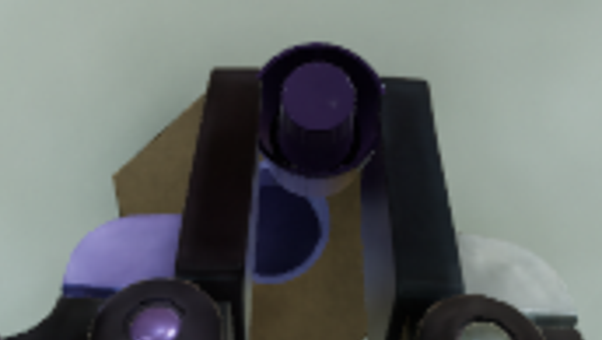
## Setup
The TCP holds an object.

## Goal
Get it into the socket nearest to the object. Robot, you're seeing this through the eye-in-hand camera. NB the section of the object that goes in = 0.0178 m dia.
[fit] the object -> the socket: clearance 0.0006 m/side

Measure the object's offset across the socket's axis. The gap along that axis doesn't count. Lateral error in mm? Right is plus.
8 mm
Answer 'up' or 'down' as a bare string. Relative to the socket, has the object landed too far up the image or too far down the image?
up
